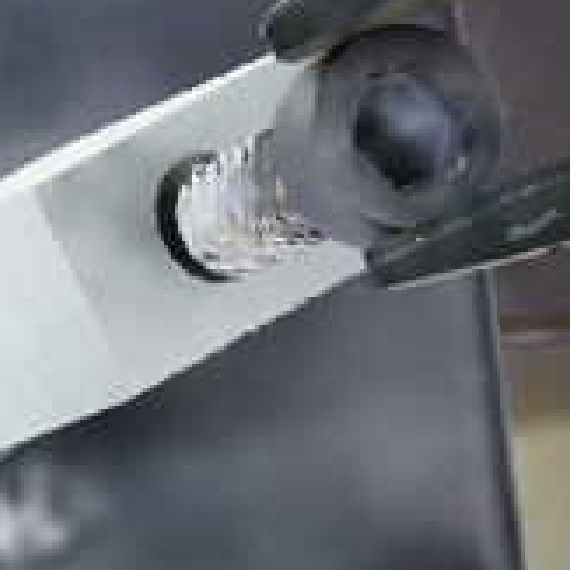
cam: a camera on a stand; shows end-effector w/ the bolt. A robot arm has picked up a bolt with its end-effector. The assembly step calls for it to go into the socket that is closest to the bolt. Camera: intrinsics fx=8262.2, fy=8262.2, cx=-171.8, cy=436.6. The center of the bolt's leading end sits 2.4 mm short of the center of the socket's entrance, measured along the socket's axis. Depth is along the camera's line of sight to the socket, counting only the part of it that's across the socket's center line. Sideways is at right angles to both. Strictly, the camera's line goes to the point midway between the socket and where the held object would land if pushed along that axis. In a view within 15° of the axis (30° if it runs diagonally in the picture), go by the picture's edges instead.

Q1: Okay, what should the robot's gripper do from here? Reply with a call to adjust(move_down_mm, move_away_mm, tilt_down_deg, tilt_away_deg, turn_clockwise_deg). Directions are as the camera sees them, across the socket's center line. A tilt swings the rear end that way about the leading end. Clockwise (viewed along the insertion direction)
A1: adjust(-0.5, 0.0, 1, 14, 0)
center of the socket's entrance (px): (214, 217)
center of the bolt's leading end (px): (231, 217)
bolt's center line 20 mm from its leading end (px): (307, 178)
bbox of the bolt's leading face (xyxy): [173, 157, 289, 277]
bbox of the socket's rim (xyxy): [154, 151, 273, 283]
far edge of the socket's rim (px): (266, 195)
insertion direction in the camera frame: [-0.46, 0.19, 0.87]
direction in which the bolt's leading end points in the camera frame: [-0.25, 0.12, 0.96]
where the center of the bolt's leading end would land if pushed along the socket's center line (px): (216, 223)
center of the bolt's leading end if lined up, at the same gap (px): (229, 210)
